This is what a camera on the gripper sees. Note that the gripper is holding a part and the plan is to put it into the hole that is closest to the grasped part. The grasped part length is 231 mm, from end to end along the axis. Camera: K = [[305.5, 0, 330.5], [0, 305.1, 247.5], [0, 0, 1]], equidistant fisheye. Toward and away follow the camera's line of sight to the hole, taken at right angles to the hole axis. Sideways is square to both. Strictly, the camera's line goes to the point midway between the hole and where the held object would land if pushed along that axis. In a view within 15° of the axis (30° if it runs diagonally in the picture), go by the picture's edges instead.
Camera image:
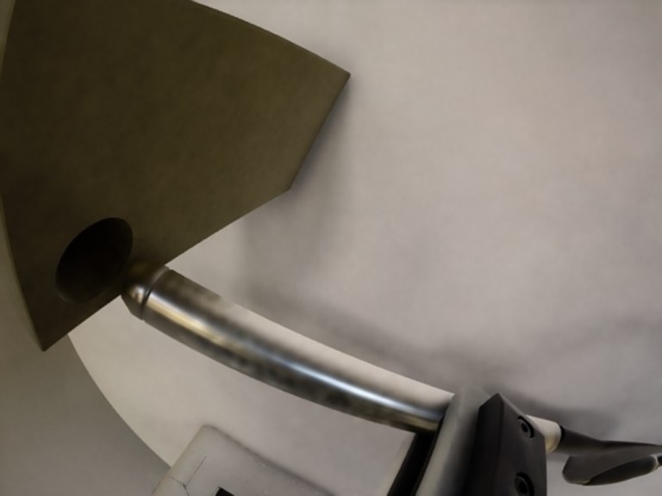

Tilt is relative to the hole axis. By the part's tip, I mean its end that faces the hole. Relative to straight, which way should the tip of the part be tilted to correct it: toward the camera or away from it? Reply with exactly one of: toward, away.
away
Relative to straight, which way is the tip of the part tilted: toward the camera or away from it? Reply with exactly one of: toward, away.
toward
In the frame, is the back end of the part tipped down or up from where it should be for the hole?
up
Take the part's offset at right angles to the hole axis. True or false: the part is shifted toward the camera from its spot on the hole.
False
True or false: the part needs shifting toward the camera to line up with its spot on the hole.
True
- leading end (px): (129, 277)
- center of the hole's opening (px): (96, 262)
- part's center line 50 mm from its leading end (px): (368, 404)
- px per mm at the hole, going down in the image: 6.4
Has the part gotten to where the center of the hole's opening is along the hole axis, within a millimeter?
yes
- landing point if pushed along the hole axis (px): (128, 276)
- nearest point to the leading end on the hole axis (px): (97, 263)
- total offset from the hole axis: 10.8 mm
